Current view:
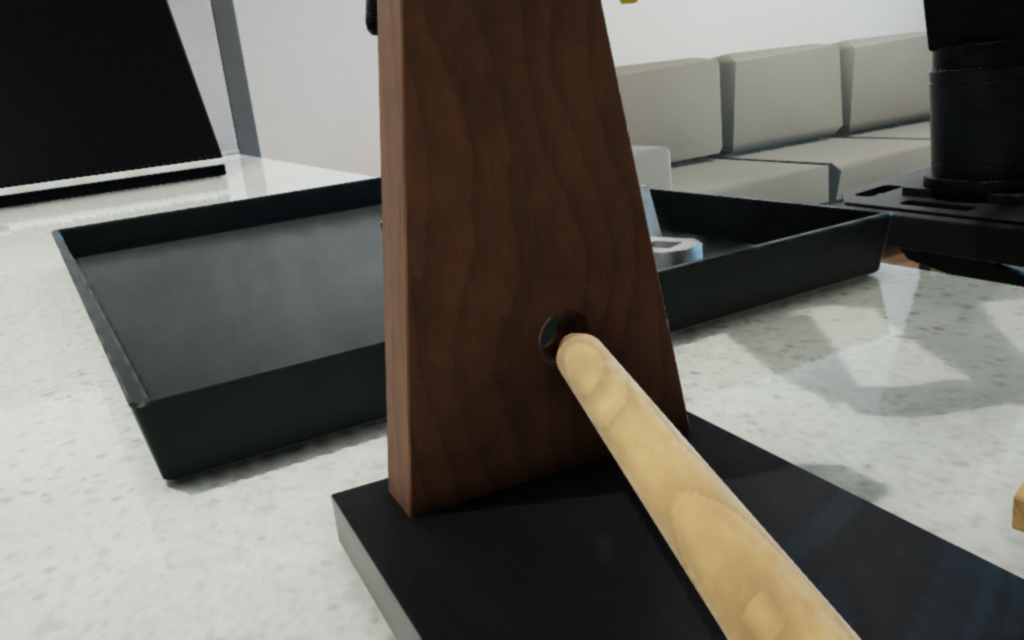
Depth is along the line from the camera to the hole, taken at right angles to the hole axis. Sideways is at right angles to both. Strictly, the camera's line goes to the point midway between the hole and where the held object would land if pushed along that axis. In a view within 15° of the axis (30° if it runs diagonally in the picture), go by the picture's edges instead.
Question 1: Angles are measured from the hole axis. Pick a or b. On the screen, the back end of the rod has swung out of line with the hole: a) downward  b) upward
a
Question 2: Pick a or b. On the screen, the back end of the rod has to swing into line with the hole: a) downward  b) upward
b
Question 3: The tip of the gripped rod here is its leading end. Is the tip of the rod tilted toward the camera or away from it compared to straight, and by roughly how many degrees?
Away from the camera, 15°
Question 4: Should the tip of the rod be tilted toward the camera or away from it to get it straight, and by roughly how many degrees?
Toward the camera, 15°
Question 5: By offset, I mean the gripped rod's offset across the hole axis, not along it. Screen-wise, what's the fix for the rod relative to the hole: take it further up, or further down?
Take it further up on the screen.
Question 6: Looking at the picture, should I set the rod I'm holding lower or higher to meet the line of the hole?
higher
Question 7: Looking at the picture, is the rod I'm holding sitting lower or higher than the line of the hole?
lower
